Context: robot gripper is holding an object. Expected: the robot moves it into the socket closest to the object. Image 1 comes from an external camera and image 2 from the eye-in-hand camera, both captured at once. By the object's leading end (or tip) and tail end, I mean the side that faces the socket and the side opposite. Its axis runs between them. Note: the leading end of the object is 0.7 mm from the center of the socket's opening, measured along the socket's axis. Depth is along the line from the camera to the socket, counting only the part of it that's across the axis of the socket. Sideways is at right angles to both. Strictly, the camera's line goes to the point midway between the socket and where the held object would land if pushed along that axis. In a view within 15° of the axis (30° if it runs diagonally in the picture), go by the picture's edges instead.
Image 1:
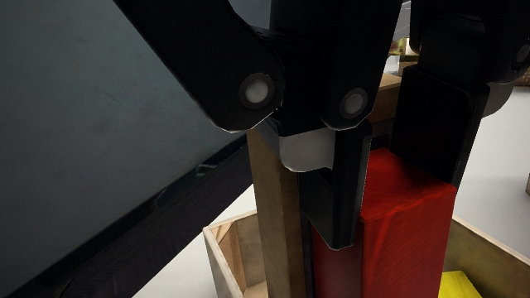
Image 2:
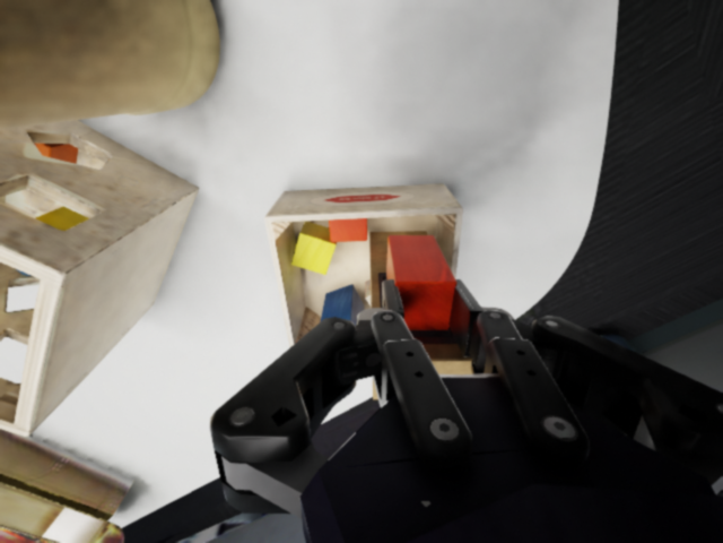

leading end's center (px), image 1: [346, 228]
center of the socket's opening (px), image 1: [348, 222]
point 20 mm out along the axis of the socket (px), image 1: [387, 258]
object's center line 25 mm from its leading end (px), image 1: [396, 278]
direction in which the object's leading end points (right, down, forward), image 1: [-0.36, -0.38, 0.85]
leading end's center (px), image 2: [413, 299]
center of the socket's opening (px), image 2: [412, 302]
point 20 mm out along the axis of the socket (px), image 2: [414, 272]
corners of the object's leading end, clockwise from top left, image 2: [386, 275], [429, 275], [449, 331], [393, 330]
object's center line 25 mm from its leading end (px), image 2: [417, 261]
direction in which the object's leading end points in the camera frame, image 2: [0.00, 0.88, 0.48]
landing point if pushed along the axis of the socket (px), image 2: [413, 300]
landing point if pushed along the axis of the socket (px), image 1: [345, 227]
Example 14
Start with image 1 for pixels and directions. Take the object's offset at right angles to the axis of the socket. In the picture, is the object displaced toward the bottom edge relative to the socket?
Yes
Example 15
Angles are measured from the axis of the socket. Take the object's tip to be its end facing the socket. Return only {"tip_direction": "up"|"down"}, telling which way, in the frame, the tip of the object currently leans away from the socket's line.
{"tip_direction": "up"}
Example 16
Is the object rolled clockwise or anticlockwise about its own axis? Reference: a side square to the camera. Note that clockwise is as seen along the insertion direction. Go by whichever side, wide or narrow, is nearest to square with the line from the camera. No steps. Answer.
clockwise
